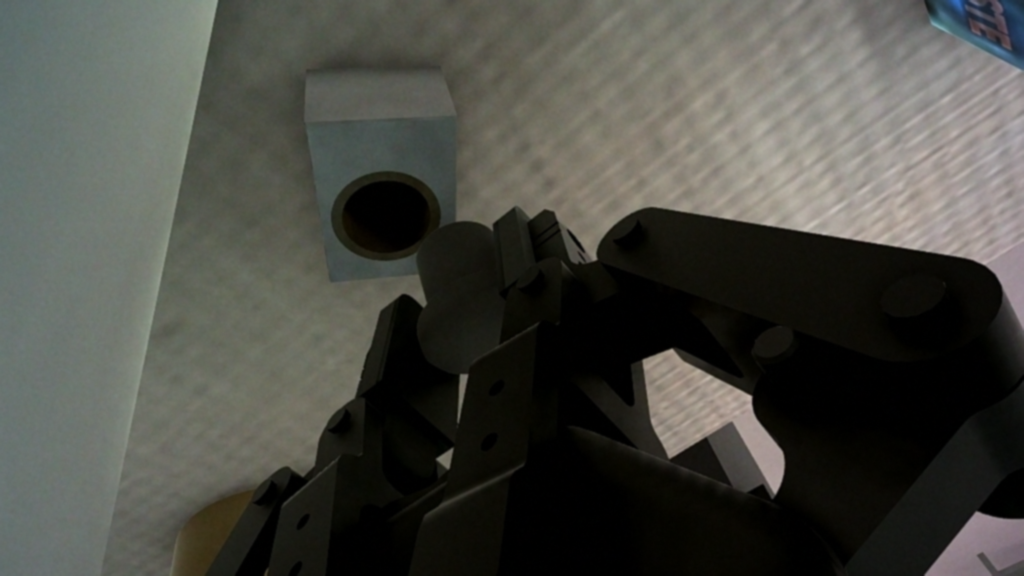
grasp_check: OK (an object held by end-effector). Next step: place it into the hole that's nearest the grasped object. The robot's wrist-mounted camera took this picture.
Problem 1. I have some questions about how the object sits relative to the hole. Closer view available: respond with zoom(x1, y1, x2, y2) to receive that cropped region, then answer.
zoom(200, 40, 540, 380)
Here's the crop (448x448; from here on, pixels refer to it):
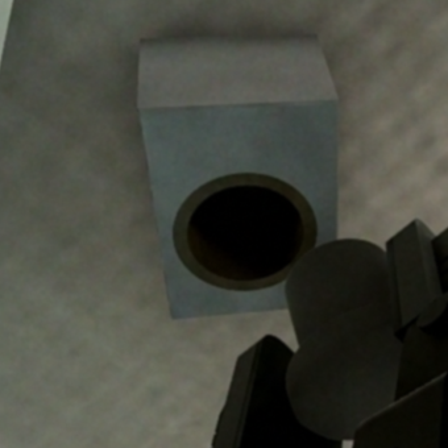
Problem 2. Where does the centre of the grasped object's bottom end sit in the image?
[337, 278]
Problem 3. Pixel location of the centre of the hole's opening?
[246, 235]
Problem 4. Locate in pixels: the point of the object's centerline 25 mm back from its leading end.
[375, 376]
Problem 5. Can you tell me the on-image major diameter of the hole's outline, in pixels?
117 px
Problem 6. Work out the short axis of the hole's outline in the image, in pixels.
95 px
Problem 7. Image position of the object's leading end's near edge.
[332, 236]
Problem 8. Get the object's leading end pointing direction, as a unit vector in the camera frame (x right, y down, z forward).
[-0.31, -0.71, 0.63]
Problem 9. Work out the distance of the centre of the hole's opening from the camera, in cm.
17.5 cm
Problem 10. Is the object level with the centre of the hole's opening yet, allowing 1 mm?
no
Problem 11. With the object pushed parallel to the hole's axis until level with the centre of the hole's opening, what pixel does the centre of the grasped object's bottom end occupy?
[326, 230]
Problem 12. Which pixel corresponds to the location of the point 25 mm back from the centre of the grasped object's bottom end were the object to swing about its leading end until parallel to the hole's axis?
[360, 368]
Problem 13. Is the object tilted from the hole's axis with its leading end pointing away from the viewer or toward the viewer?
toward
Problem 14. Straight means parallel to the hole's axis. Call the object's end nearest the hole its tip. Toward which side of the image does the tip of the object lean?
Left
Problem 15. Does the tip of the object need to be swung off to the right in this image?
Yes.
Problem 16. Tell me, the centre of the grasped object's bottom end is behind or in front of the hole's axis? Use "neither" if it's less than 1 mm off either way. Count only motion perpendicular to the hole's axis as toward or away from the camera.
behind
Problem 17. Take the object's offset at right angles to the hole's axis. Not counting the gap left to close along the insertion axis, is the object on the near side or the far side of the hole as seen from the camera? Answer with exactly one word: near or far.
far
